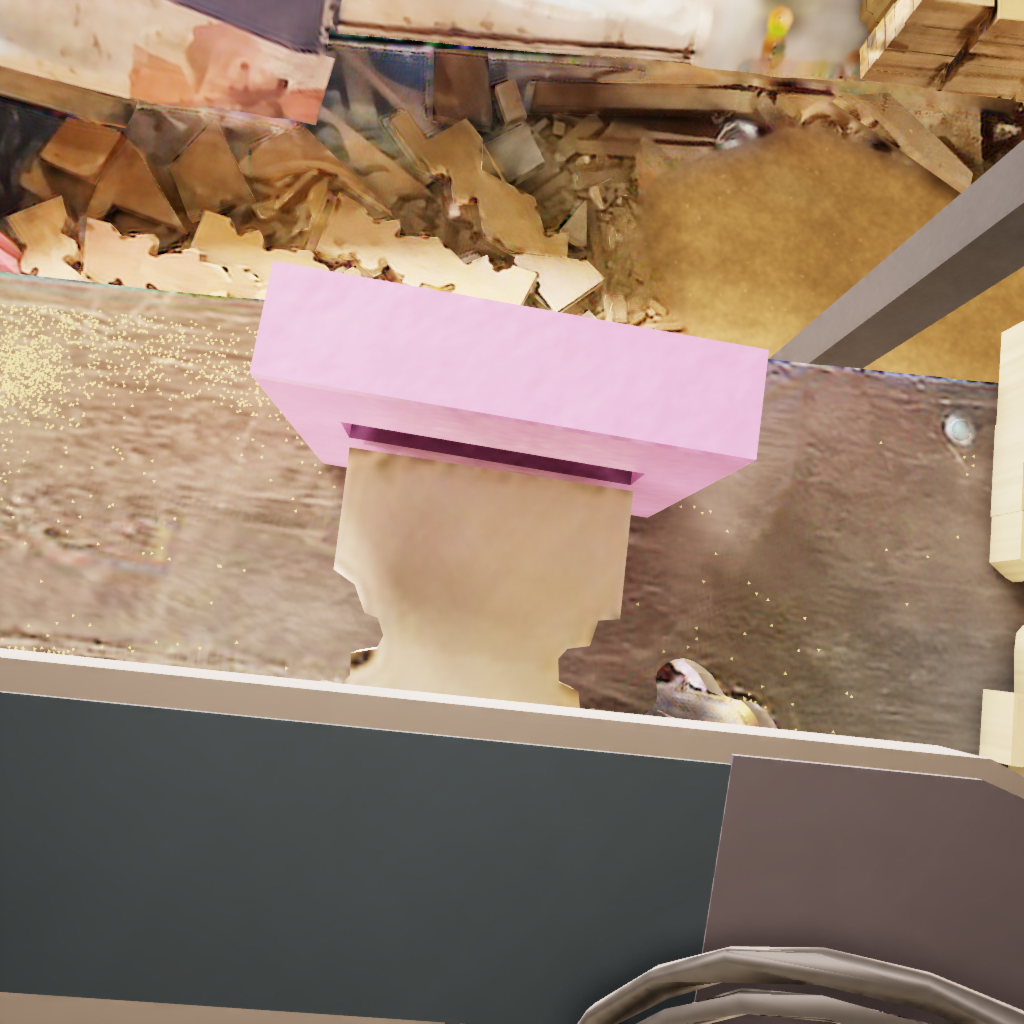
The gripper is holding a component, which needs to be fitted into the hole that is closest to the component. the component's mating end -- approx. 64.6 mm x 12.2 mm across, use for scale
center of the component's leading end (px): [491, 473]
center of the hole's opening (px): [492, 455]
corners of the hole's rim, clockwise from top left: [340, 421], [645, 473], [630, 485], [349, 437]
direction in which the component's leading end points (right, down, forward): [0.14, -0.98, 0.16]
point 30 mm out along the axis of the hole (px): [471, 586]
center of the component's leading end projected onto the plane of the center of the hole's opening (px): [493, 459]
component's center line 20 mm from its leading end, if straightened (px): [477, 558]
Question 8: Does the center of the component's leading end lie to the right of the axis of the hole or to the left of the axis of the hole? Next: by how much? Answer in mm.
right, 0.4 mm
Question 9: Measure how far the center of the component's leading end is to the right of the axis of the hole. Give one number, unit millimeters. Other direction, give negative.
+0.4
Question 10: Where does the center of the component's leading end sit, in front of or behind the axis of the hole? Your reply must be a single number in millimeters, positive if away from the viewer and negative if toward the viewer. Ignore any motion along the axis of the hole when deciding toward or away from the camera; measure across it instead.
+4.1
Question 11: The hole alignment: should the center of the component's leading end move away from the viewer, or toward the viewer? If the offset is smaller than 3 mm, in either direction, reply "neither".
toward
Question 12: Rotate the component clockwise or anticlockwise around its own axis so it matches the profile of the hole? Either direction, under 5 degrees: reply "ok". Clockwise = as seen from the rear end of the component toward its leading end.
ok
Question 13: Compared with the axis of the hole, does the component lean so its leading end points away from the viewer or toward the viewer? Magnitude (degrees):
away, 1 degree
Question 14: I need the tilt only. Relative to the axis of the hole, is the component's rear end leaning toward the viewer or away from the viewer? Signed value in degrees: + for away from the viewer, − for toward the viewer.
-1
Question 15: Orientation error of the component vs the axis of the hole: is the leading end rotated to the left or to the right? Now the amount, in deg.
left, 1 degree
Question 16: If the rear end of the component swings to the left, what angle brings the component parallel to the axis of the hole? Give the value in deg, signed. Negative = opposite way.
+1
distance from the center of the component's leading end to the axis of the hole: 4.1 mm
